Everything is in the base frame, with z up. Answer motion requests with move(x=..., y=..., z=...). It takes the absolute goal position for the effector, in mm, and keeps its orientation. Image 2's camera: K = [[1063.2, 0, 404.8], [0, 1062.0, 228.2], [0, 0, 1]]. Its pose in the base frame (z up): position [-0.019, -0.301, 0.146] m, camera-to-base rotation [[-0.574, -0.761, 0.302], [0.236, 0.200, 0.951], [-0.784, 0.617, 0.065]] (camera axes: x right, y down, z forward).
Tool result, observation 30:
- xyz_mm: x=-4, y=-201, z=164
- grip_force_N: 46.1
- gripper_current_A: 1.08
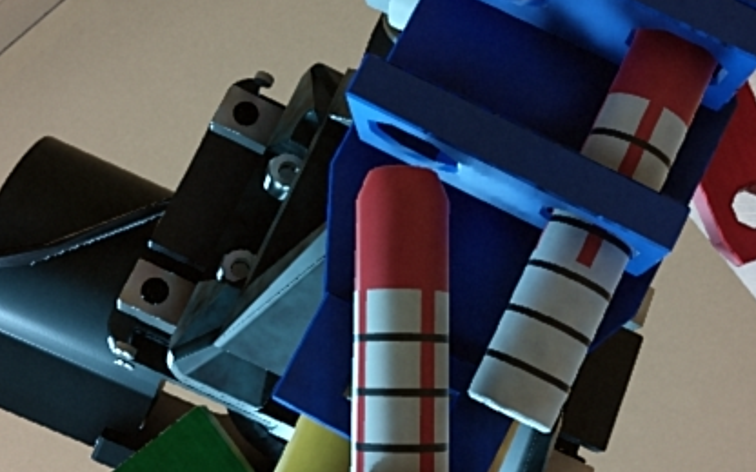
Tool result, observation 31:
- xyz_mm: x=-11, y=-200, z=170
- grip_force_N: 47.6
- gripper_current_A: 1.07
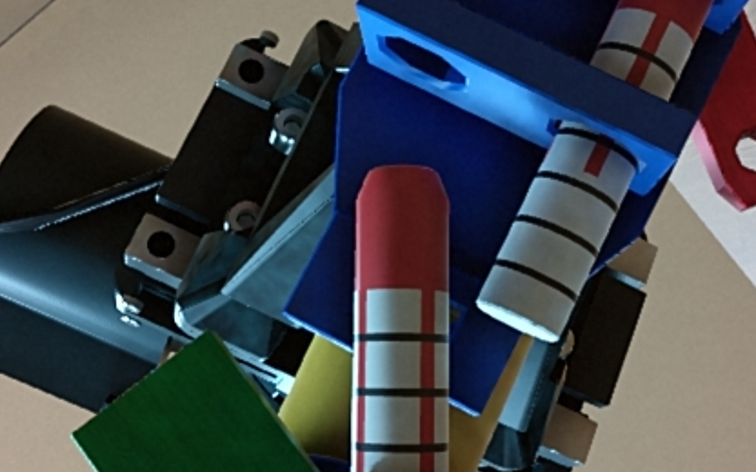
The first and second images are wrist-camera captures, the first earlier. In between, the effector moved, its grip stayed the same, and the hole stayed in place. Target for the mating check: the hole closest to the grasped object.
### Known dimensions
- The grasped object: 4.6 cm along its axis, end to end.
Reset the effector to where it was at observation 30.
move(x=-4, y=-201, z=164)
